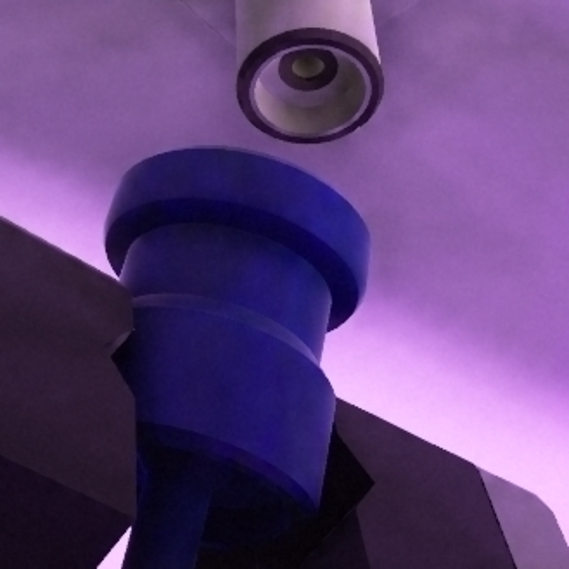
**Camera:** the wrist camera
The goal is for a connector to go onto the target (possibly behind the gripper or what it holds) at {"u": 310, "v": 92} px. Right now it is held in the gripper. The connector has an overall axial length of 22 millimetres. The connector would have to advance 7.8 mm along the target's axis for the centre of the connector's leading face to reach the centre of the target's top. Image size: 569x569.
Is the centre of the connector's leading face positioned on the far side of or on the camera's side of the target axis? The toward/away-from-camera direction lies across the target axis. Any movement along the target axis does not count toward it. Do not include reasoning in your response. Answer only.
far side
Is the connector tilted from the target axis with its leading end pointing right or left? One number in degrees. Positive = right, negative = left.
13
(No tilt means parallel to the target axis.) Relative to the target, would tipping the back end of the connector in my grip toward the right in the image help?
Yes
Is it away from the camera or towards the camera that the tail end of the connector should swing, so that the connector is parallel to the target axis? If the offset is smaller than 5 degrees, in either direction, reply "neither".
towards
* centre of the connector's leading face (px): (242, 221)
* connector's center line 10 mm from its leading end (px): (199, 396)
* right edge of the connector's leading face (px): (373, 241)
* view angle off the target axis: 40 degrees
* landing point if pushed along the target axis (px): (240, 123)
